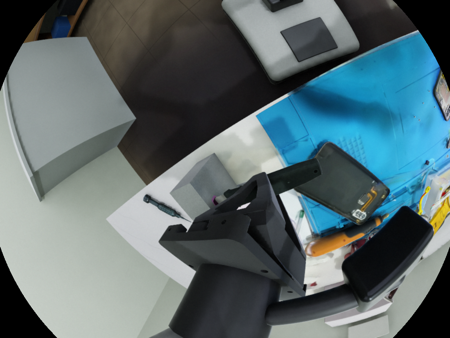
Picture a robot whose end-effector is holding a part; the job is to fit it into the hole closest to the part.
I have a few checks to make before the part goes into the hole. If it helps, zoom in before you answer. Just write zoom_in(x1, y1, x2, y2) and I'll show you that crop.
zoom_in(170, 130, 290, 250)
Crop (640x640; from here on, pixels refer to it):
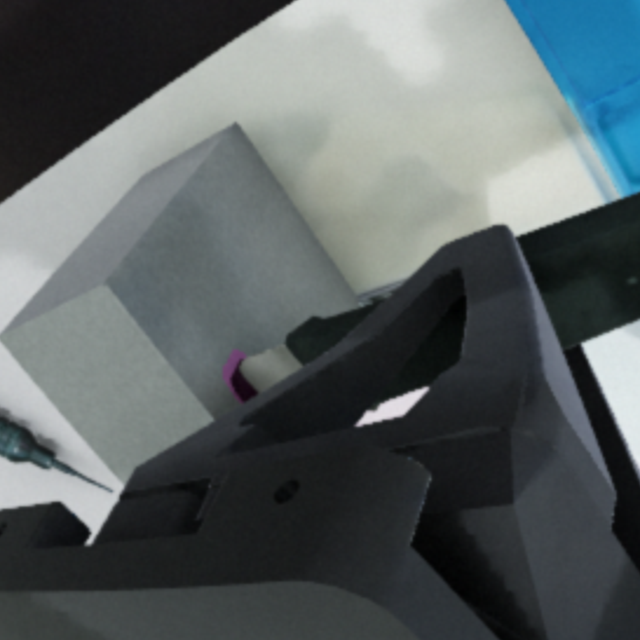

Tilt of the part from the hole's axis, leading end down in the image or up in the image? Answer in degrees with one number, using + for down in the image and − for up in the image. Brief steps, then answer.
Leading end at (260, 393)
50 mm back along its center line: (457, 326)
If it were straight, that would be at (457, 321)
The difference has a component of 4.2 px down in the image
At about 5.07 px/mm, that's 4.2 / 5.07 = 0.8 mm
Its back end leans asin(0.8 / 50) = 1° that way, so its leading end points up in the image
Answer: -1

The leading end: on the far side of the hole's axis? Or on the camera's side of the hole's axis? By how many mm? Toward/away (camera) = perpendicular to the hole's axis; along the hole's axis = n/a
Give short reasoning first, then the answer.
Leading end at (260, 393), hole at (269, 412)
Gap along the axis ≈ 2.4 mm
Pushed straight in, it lands at (252, 396)
Its miss has a component of 11.1 px towards the camera
Scale that way ≈ 2.53 px/mm
Offset = 11.1 / 2.53 = 4.4 mm
Answer: Camera's side, 4.4 mm

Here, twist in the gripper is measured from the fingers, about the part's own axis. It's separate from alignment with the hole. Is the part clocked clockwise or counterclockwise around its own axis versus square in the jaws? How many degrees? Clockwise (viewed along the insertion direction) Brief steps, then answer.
Across its leading end, its midline runs from (234, 367) to (284, 417)
Square in the fingers, that would run from (236, 364) to (283, 420)
So it's rolled about 6° counterclockwise
Answer: Counterclockwise, 6°

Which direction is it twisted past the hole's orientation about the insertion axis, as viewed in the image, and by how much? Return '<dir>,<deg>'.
counterclockwise,10

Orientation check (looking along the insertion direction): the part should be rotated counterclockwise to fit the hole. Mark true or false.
False

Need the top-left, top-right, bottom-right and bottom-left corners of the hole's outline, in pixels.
(242, 354), (307, 439), (296, 468), (227, 382)

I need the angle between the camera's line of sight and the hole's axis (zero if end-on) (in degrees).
55°
